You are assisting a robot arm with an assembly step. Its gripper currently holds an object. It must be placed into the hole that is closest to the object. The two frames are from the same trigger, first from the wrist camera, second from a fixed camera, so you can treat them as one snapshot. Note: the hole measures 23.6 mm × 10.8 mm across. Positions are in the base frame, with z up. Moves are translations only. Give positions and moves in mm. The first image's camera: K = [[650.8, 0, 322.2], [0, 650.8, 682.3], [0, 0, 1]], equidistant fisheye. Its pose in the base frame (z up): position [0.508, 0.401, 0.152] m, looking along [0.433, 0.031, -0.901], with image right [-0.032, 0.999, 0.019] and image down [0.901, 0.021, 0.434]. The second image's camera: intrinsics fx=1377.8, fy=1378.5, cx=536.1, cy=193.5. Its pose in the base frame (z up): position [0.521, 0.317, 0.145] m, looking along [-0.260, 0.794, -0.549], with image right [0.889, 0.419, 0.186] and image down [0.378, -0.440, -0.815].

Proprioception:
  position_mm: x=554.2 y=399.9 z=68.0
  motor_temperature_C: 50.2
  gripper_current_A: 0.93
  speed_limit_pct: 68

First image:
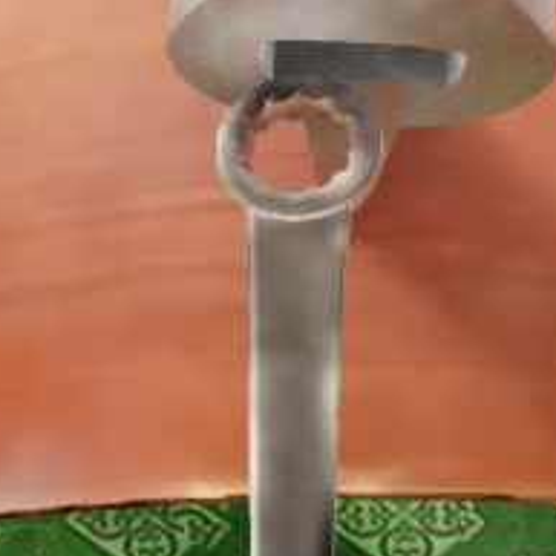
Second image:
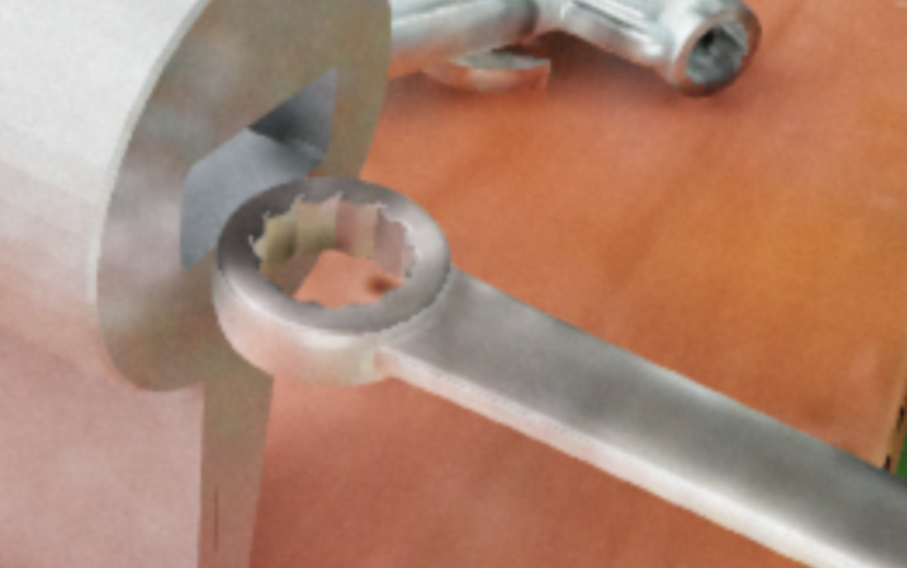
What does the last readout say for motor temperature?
50.2 C

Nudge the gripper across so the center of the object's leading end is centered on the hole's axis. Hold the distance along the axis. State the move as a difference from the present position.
x=0.0 y=6.9 z=2.5
